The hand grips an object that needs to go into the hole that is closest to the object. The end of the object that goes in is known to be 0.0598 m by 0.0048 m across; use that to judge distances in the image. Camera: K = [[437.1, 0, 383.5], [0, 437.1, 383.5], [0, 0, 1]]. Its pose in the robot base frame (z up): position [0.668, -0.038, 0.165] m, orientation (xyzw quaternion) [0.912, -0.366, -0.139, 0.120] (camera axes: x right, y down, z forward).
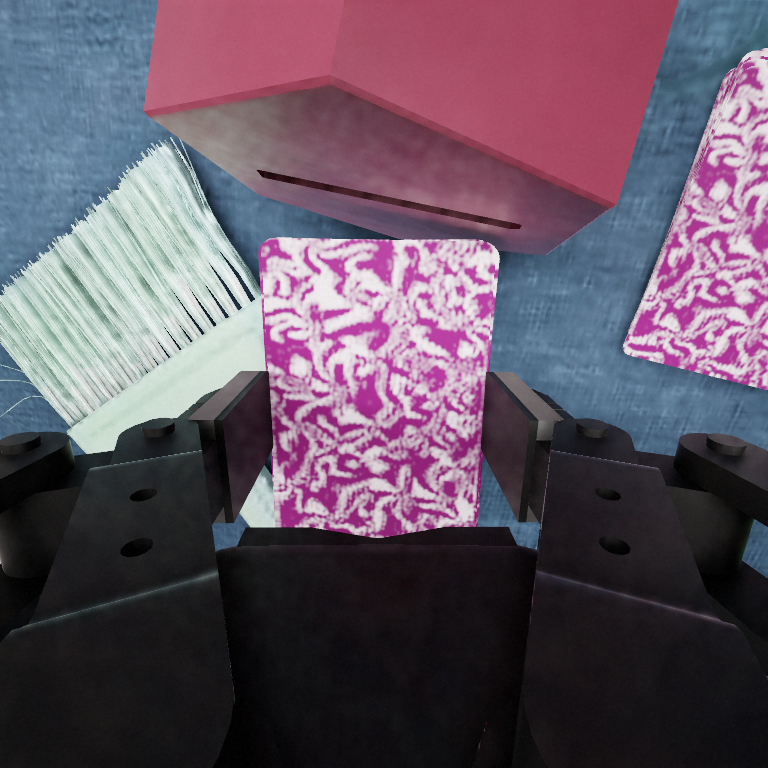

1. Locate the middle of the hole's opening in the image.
[384, 199]

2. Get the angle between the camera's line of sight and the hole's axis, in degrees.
77

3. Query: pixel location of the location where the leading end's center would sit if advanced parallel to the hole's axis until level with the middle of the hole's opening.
[385, 208]

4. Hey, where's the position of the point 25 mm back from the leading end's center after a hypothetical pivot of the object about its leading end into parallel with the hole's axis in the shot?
[356, 337]

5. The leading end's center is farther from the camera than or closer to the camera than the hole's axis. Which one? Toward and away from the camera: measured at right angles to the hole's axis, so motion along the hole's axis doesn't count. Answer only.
farther

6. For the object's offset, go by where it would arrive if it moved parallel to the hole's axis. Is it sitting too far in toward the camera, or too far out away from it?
Too far out away from it

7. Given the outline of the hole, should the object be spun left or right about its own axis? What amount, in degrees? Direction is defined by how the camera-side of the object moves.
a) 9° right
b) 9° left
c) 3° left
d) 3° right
b

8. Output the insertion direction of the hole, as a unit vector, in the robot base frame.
[0.82, 0.54, -0.20]

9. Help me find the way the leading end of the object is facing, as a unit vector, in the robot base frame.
[0.71, 0.70, -0.06]

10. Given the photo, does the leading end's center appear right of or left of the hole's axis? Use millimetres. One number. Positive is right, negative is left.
0.5

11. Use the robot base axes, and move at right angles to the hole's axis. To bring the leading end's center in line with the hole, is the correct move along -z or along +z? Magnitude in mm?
7.9 mm +z

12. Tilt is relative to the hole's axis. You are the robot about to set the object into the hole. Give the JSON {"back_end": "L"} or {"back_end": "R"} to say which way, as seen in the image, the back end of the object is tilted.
{"back_end": "R"}

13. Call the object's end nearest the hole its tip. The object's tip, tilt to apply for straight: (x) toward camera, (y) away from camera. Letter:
y

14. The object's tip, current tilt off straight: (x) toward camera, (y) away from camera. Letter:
x

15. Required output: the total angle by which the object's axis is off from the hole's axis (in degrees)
14

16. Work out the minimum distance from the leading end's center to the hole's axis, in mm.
8.1
